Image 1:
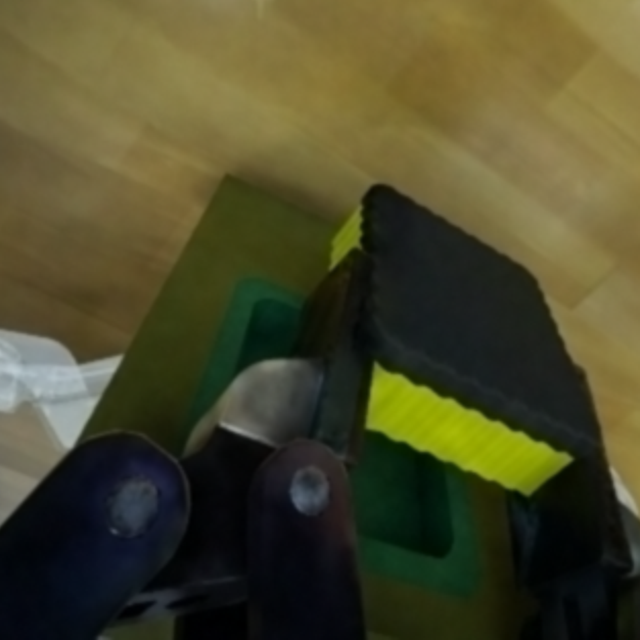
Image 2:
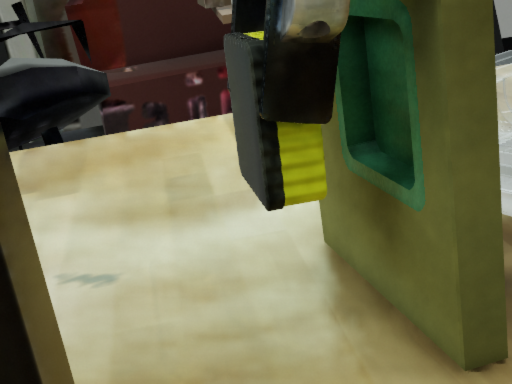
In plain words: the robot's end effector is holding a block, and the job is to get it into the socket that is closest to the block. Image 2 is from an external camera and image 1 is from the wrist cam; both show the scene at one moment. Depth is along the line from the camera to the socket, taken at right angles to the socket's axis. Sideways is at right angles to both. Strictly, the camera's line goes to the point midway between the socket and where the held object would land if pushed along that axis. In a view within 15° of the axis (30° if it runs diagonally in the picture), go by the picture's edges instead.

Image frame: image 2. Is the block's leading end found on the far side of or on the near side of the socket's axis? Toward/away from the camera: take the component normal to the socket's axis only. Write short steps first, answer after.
Image 2: leading end at (300, 109), socket at (371, 97)
Image 1: leading end at (422, 352), socket at (343, 409)
Let g be the gap along the axis, d the offset away from image 2's camera, and s the offset downward in image 2
s ≈ -1.0 mm
In image 2 it looks 23.2 mm out along the axis: 0.92 g + 0.39 d = 23.2
In image 1 it looks 6.3 mm across the axis (right is positive): 0.77 d - 0.64 s = 6.3
Solving: g = 22.1 mm, d = 7.4 mm
Answer: far side

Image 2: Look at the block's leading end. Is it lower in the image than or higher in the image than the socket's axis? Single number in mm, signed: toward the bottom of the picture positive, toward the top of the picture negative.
-1.0

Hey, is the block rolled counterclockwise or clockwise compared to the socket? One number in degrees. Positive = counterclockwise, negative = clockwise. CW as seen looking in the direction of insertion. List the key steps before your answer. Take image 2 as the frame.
Across its leading end, its midline runs from (292, 31) to (308, 182)
Matched to the socket, that would run from (293, 31) to (307, 181)
So it's rolled about 1° counterclockwise
Answer: +1

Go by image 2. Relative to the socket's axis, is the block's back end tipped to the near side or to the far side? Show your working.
If it were straight, the block would be seen about 73° from end-on
It's seen about 77° from end-on
Its back end leans 77 - 73 = 4° to the far side, so its leading end points to the near side
Answer: far side
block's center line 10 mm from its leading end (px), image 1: (450, 323)
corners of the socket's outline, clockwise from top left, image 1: (257, 291), (429, 363), (457, 565), (200, 486)
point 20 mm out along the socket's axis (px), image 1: (388, 349)
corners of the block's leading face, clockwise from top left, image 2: (275, 27), (314, 36), (329, 203), (290, 164)
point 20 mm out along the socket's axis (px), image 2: (314, 109)
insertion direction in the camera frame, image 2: [0.95, -0.22, 0.22]
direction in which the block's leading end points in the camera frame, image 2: [0.97, -0.17, 0.15]
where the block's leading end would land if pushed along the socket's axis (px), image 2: (362, 96)
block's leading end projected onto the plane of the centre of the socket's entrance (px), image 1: (372, 417)

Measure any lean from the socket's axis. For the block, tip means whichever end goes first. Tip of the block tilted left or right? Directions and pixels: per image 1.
Left

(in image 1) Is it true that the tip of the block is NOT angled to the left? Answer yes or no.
no
